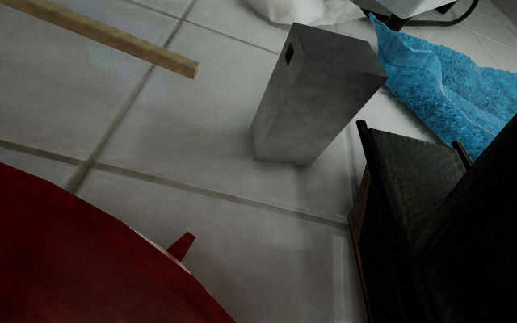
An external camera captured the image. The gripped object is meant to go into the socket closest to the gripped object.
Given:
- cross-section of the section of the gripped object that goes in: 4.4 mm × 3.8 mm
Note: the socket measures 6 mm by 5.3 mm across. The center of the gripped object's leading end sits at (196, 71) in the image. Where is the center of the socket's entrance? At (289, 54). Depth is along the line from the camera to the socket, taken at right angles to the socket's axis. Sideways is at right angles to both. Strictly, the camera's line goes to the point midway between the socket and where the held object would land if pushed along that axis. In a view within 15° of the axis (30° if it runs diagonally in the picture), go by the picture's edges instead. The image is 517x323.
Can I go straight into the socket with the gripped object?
Not yet. Swing the gripped object's tail end 12° toward the bottom of the picture and 12° nearer to the camera, pivoting on its leading end. Twist it 11° clockwise, as seen from its tail end. Move the gripped object 10 mm toward the top of the picture and 5 mm further from the camera. Then guide it straight in.

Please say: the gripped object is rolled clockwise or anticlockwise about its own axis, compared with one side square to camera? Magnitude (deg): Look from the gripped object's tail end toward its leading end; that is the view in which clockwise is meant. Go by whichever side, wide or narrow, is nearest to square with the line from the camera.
Hard to tell from this view: probably between 39° clockwise and 10° clockwise. A closer look or another angle would help.
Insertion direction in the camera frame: [0.95, 0.06, 0.31]
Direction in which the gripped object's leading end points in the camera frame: [0.93, 0.32, 0.19]

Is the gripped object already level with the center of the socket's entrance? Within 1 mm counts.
No
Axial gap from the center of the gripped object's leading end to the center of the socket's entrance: 29 mm
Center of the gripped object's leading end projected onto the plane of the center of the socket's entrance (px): (288, 87)
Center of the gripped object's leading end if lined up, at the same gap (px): (198, 34)
